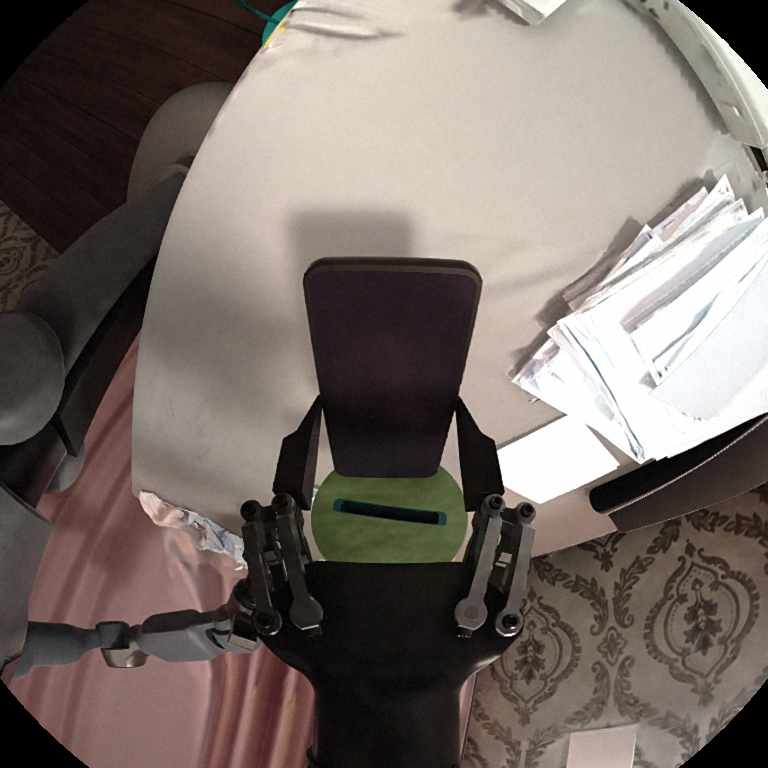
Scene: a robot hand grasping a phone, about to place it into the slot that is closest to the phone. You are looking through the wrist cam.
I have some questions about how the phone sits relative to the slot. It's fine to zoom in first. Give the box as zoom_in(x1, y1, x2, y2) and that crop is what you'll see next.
zoom_in(270, 230, 640, 600)
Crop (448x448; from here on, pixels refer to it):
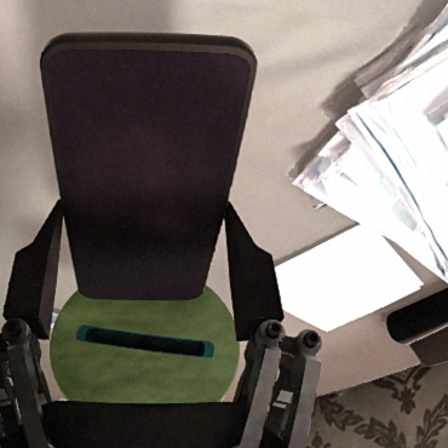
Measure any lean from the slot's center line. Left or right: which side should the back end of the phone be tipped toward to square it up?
Left
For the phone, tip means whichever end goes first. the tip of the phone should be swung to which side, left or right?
right
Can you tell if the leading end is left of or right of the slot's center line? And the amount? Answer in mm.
2 mm left
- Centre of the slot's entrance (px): [144, 342]
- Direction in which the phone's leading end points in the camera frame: [-0.01, 0.71, 0.70]
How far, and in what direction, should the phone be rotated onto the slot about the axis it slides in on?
9 degrees clockwise
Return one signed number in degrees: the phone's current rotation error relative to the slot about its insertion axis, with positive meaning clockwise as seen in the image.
-9
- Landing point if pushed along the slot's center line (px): [140, 312]
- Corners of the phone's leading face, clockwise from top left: [87, 288], [193, 289], [194, 301], [86, 299]
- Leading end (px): [140, 295]
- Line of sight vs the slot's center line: 24 degrees
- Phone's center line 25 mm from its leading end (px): [141, 271]
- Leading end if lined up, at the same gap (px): [144, 326]
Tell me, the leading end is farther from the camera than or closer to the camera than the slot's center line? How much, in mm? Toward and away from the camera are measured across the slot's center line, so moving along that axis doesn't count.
20 mm farther
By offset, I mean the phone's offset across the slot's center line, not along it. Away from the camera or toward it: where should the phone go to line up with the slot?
Toward it
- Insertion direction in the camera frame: [0.01, 0.72, 0.70]
